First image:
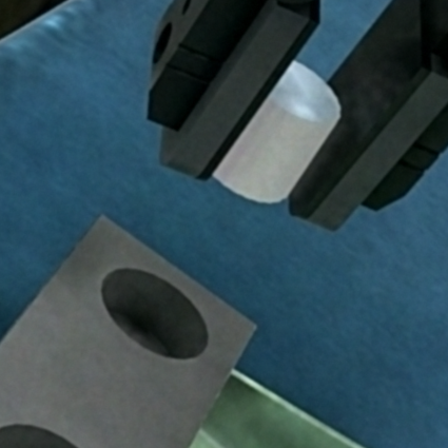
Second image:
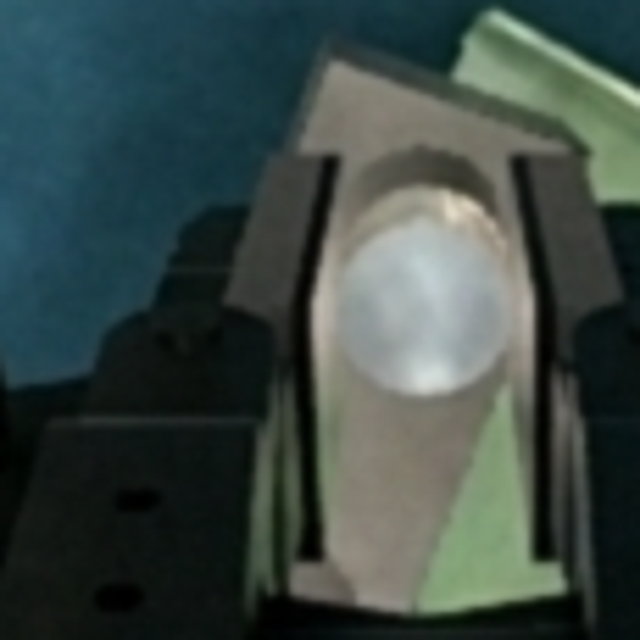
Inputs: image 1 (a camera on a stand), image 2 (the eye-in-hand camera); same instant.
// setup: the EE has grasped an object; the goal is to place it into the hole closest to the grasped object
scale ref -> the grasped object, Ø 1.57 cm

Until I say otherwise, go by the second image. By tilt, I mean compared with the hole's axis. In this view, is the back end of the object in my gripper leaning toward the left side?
Yes
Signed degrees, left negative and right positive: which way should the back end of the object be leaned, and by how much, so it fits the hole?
+3°
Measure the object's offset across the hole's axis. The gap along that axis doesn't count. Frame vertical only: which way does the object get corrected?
Toward the bottom
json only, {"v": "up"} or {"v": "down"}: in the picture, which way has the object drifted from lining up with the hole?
{"v": "up"}
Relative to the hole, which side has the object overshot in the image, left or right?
Left
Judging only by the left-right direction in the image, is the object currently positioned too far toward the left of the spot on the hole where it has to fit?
Yes
